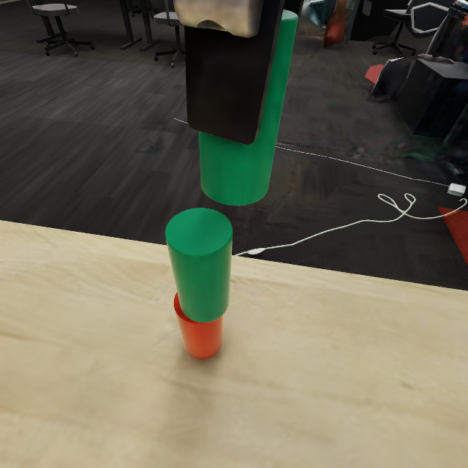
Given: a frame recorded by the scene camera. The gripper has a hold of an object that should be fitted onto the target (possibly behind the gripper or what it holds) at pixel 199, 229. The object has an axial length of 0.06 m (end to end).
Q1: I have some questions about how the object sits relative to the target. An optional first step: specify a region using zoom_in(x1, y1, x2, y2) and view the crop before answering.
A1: zoom_in(130, 110, 320, 300)
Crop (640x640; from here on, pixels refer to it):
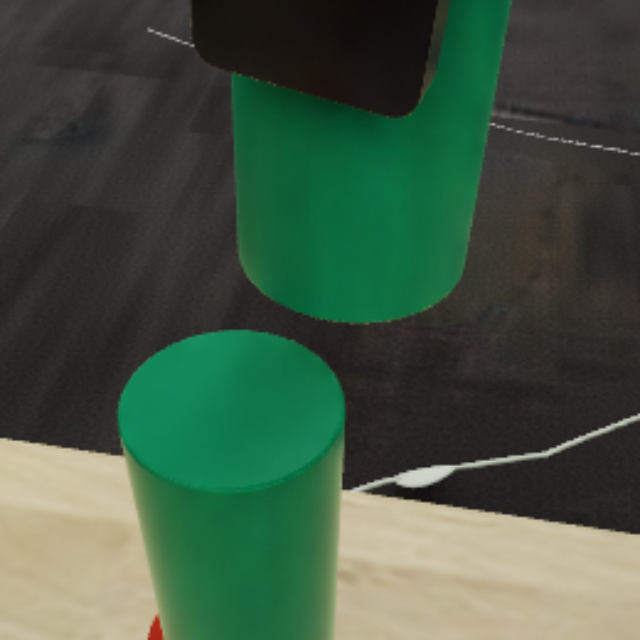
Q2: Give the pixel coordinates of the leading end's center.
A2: [351, 252]
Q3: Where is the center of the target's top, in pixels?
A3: [232, 402]
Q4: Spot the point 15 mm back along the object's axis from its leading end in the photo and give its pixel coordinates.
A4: [359, 148]
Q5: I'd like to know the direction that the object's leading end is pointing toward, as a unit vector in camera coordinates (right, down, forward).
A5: [-0.06, 0.69, 0.72]
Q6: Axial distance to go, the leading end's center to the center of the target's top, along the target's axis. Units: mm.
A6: 13 mm
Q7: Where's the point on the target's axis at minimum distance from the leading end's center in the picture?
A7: [225, 323]
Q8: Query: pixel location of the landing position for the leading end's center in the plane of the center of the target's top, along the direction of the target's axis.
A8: [348, 330]
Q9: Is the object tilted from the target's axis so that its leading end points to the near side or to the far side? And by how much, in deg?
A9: Near side, 1°
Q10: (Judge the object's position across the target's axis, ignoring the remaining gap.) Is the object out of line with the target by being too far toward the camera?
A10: No
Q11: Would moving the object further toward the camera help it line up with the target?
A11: Yes
